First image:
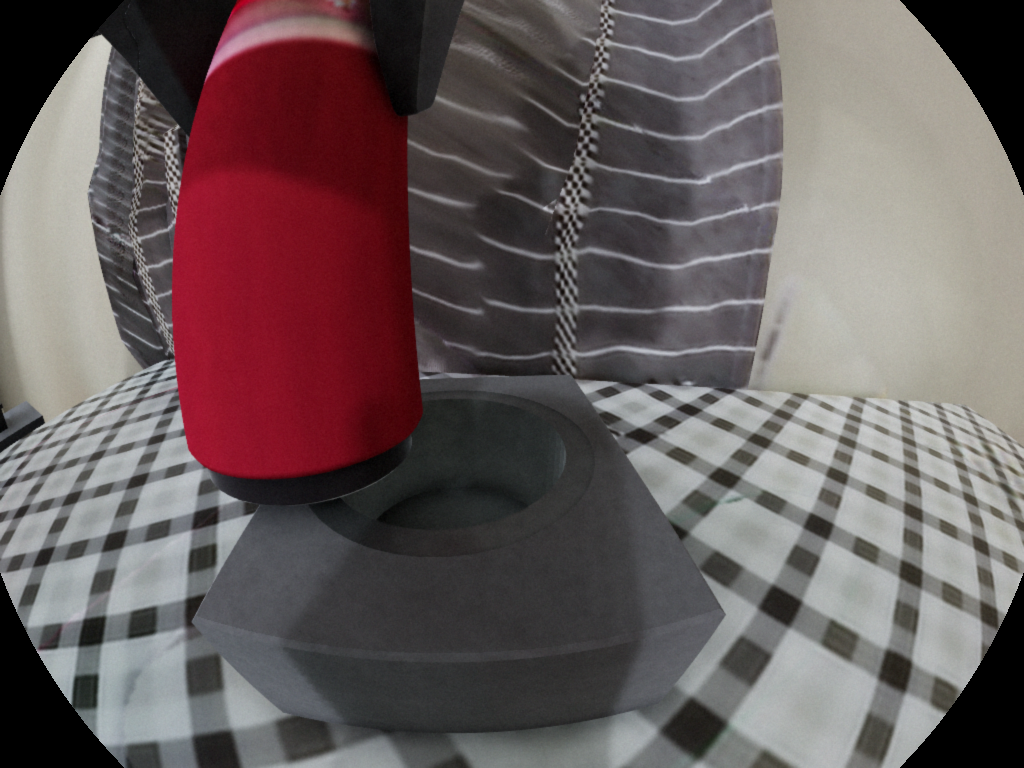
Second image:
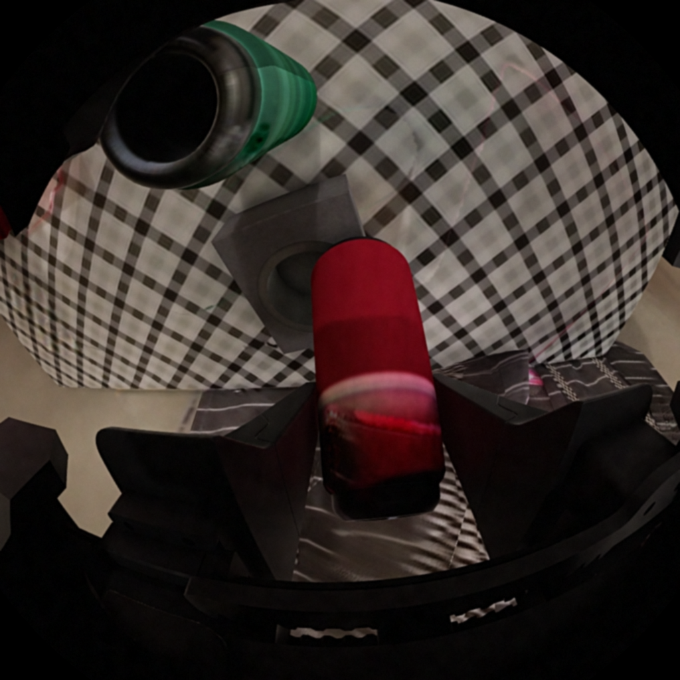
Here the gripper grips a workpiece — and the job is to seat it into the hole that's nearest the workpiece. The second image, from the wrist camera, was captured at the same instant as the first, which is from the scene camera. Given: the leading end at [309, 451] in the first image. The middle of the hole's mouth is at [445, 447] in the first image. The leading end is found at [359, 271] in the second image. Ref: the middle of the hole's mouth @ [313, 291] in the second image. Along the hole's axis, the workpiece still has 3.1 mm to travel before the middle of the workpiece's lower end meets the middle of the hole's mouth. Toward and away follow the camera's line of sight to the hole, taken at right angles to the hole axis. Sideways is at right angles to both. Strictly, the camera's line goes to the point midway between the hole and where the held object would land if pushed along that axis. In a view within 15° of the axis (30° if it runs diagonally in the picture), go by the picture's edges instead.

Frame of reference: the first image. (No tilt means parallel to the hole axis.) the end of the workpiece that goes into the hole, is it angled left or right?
left
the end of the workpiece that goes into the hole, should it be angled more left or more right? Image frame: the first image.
right
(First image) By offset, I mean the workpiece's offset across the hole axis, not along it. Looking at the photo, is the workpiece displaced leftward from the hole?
Yes
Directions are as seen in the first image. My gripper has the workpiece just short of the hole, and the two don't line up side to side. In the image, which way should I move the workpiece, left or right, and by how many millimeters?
Right, 29.4 mm
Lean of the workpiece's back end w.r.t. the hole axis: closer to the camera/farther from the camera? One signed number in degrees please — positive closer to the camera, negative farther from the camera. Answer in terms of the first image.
-6
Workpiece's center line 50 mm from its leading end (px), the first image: [292, 203]
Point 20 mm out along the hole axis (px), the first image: [438, 358]
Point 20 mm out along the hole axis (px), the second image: [311, 315]
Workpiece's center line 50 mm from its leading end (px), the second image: [370, 350]
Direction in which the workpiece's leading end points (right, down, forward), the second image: [-0.04, -0.80, 0.60]
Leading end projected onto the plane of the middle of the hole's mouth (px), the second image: [359, 268]
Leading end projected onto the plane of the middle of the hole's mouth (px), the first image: [312, 464]
